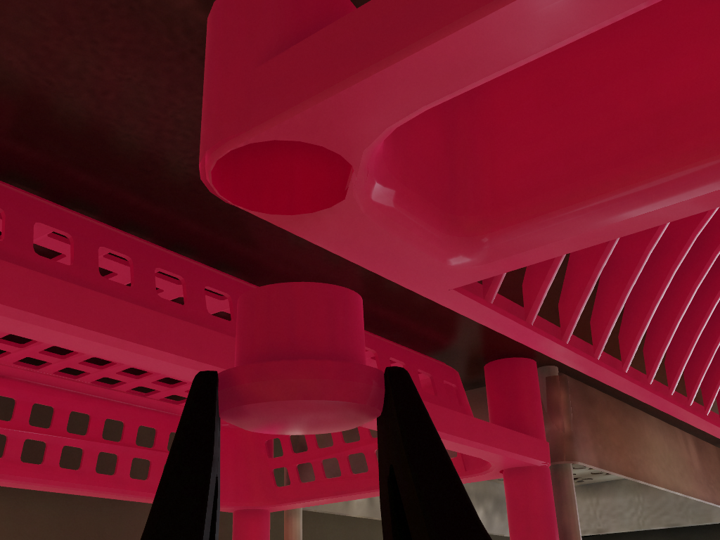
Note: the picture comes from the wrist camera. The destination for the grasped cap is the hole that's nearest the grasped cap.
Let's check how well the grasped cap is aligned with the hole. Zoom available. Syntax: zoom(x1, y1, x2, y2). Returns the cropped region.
zoom(130, 50, 520, 440)
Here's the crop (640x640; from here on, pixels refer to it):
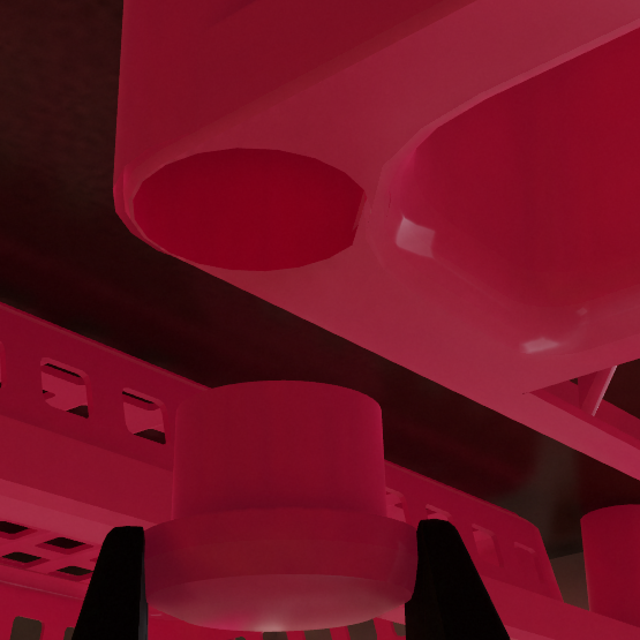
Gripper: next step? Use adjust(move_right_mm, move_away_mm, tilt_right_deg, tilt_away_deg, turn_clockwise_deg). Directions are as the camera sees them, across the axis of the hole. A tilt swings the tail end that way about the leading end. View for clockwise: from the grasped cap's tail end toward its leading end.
adjust(-2.7, -16.6, 0, -4, 0)
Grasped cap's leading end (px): (279, 414)
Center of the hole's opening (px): (253, 213)
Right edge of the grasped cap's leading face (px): (381, 414)
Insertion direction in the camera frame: [-0.03, -0.91, 0.41]
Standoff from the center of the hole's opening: 15.1 mm
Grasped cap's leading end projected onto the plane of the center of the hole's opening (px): (279, 289)
